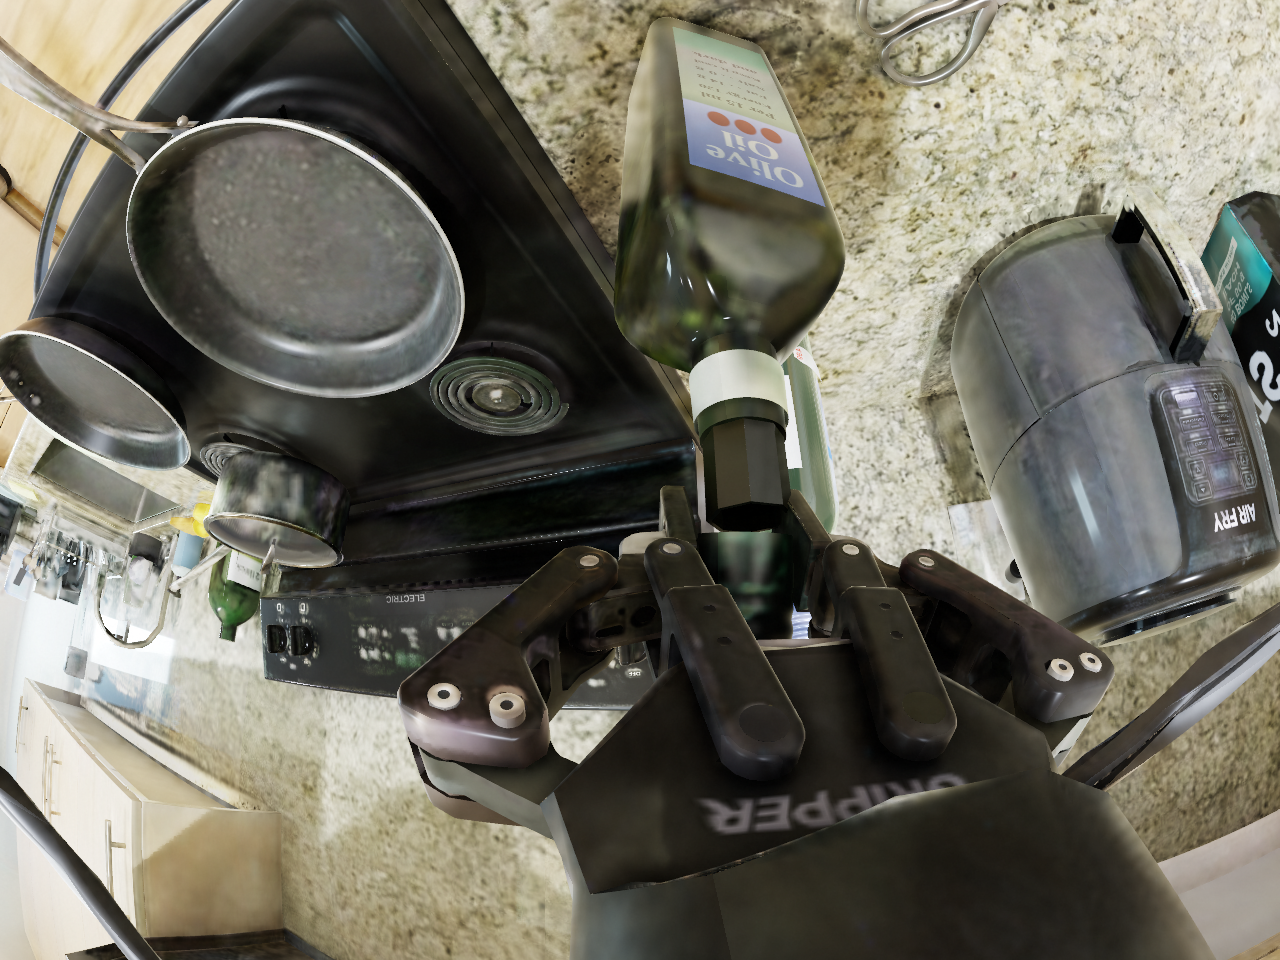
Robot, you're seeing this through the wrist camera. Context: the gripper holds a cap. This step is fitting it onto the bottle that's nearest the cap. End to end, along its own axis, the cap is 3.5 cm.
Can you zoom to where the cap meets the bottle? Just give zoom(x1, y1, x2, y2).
zoom(660, 460, 850, 650)
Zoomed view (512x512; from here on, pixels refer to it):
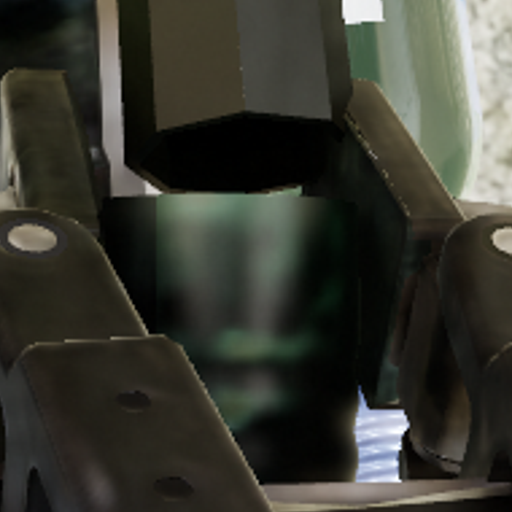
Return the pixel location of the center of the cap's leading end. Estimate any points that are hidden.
(212, 208)
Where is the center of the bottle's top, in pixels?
(241, 158)
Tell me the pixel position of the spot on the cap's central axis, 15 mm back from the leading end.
(211, 353)
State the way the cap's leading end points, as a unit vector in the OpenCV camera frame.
[0.03, -0.98, 0.20]
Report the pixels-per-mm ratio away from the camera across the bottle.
3.4
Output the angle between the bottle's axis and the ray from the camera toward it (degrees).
68°
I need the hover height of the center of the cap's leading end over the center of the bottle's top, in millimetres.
6.8 mm
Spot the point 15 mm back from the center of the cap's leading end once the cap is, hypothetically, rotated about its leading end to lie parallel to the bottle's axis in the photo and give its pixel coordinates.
(220, 348)
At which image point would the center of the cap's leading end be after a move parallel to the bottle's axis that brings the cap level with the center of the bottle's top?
(208, 147)
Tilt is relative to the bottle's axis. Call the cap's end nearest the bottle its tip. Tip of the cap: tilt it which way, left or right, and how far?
4° to the left
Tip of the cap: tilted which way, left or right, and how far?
4° to the right
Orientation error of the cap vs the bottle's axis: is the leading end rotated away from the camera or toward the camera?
Toward
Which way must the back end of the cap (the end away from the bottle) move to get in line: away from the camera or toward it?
Toward it
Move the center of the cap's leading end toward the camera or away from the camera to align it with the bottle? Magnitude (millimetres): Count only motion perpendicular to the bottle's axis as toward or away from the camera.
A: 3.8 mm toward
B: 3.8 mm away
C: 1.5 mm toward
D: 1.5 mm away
B
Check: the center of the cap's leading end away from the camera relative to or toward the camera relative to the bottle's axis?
Toward
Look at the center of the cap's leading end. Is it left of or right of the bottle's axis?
Left
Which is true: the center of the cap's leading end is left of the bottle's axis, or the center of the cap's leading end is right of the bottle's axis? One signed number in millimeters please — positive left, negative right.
+3.5
